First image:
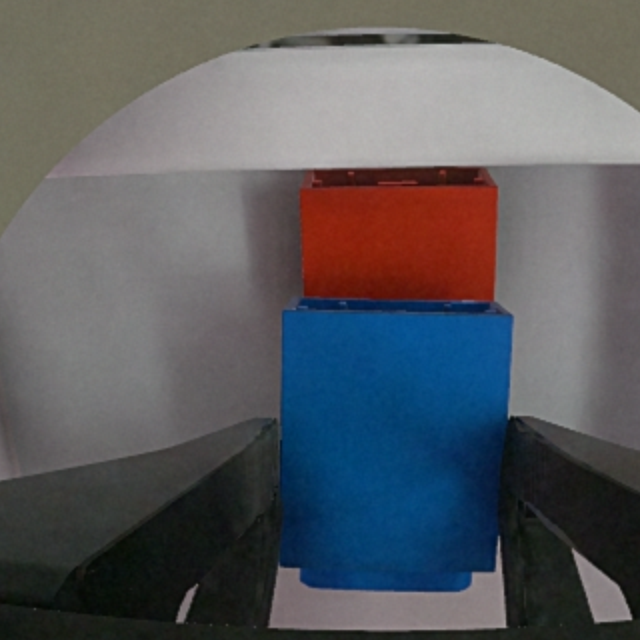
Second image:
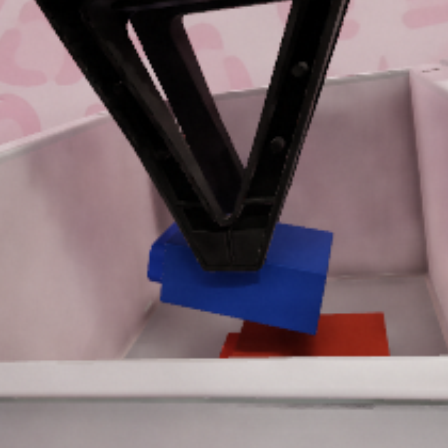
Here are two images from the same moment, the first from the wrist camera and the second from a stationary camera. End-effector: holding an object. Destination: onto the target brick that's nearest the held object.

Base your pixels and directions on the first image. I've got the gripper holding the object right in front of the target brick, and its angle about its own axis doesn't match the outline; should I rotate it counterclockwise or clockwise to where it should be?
Rotate it 2° counterclockwise.

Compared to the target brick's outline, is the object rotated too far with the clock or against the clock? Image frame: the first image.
with

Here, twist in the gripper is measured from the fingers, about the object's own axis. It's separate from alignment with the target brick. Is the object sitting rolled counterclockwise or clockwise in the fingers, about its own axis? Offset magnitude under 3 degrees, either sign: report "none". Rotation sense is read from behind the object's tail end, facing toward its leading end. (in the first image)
none

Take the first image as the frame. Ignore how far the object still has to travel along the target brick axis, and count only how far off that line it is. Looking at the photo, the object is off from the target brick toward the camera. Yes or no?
No

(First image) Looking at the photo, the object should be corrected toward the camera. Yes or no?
Yes

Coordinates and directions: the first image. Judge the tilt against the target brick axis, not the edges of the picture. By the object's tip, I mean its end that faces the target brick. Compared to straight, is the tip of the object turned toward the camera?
No

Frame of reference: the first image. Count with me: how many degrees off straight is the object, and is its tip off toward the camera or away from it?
14 degrees, away from the camera.

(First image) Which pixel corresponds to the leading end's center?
(391, 419)

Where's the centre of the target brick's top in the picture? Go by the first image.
(399, 301)

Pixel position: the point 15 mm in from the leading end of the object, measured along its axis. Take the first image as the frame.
(393, 446)

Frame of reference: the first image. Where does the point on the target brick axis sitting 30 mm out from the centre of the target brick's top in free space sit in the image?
(405, 383)

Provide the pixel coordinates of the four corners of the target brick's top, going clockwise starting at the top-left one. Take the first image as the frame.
(298, 187), (500, 185), (490, 403), (306, 405)

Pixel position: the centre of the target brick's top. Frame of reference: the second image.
(309, 339)

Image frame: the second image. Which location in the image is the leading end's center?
(246, 293)

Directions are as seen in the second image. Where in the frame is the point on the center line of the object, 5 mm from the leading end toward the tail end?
(249, 275)

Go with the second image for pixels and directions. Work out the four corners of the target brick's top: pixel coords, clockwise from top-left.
(244, 315), (384, 311), (393, 370), (225, 371)

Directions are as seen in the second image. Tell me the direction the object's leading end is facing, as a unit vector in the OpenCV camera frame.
[-0.09, 0.95, 0.31]

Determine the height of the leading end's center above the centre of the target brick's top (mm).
13 mm

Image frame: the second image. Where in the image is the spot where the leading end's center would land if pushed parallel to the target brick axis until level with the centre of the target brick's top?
(252, 338)

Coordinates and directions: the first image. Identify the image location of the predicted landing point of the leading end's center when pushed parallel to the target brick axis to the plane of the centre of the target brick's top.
(390, 382)

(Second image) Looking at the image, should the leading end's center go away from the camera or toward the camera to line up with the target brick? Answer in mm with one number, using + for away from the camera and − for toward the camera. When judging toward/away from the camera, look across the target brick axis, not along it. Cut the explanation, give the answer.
-4

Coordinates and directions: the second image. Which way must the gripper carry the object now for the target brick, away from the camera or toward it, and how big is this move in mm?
Toward the camera, 4 mm.
